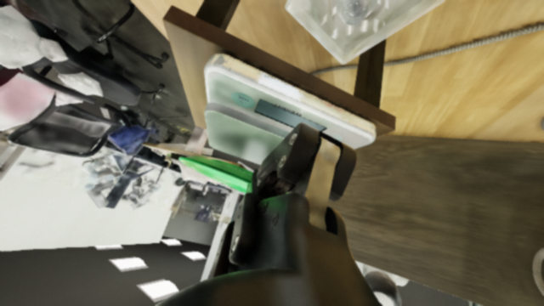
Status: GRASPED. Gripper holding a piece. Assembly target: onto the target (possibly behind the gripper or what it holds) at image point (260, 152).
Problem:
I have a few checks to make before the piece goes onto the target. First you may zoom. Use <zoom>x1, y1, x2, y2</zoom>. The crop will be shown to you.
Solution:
<zoom>140, 40, 370, 270</zoom>
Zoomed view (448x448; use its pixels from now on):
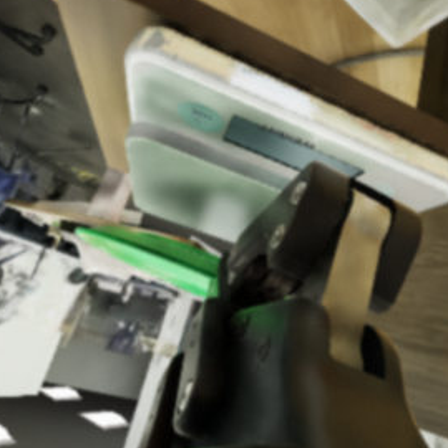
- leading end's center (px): (213, 269)
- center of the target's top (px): (235, 219)
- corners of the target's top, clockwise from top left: (121, 130), (392, 236), (290, 262), (134, 209)
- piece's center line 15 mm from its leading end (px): (204, 290)
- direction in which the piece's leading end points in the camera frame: [0.37, -0.88, 0.31]
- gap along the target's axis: 39.0 mm
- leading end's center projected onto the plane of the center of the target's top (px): (229, 219)
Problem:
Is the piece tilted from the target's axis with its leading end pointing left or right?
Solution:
right
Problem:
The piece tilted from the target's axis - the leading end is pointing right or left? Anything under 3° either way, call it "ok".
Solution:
right
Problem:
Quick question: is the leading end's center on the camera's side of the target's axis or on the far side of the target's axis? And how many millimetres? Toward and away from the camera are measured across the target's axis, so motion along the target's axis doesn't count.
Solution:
Unclear from this view: somewhere between 5.0 mm to the camera's side and 13.0 mm to the far side. A closer look or another angle would help.
